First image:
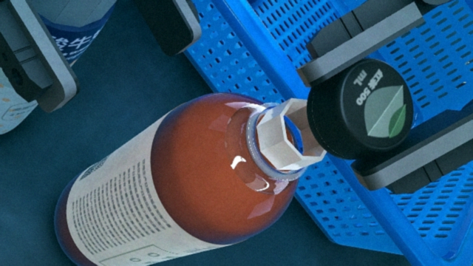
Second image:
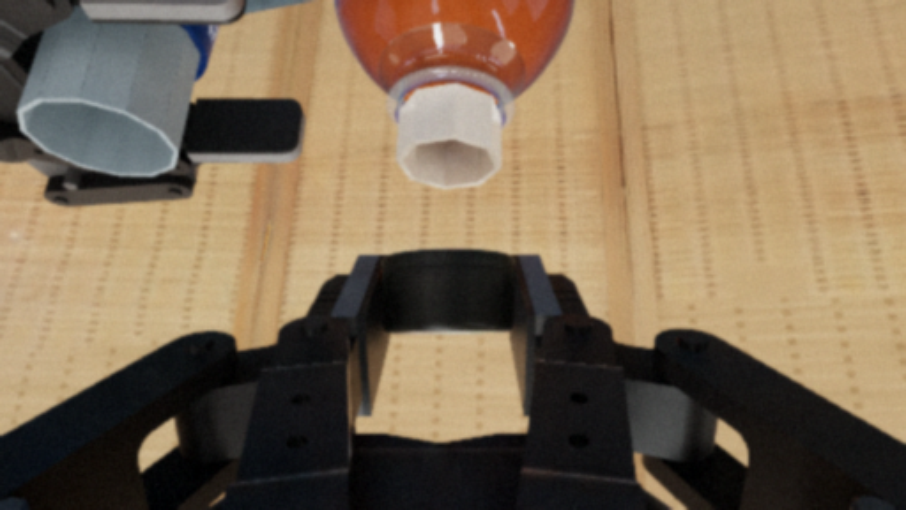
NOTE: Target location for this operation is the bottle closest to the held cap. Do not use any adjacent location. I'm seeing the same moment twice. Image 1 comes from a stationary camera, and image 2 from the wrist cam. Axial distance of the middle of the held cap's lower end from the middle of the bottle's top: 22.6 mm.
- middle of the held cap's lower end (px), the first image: (345, 114)
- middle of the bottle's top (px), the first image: (306, 129)
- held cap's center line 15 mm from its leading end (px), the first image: (374, 105)
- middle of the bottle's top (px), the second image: (449, 164)
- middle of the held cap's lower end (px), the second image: (447, 258)
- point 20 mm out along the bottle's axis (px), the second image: (447, 241)
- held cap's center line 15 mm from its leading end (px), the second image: (448, 323)
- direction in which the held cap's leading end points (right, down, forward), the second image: [-0.01, -0.99, 0.15]
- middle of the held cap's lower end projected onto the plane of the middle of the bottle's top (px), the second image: (450, 173)
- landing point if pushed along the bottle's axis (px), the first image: (300, 134)
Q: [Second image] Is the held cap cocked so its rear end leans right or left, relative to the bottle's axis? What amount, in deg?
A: right, 2 deg
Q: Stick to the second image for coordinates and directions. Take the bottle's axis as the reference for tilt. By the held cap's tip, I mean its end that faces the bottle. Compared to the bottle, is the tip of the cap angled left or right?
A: Left.
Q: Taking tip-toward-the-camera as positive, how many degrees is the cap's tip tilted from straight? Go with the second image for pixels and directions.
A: 13 degrees
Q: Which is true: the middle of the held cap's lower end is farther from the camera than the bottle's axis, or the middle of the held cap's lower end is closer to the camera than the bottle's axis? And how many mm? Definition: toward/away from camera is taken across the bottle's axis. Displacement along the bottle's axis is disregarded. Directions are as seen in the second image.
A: farther, 4.0 mm
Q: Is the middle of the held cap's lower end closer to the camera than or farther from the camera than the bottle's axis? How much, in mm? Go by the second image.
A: farther, 4.0 mm
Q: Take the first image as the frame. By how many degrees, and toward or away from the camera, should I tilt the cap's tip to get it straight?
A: 13 degrees, toward the camera.
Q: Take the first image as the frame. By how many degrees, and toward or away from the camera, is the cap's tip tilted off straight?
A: 13 degrees, away from the camera.
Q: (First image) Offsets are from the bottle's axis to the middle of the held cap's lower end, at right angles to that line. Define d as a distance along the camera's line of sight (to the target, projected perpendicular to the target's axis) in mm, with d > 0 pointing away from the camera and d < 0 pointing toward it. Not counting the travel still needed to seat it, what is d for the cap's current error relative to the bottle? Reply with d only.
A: -4.0
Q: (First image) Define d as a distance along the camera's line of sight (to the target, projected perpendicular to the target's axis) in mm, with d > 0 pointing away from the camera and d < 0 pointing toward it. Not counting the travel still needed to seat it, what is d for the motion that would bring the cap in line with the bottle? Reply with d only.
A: 4.0
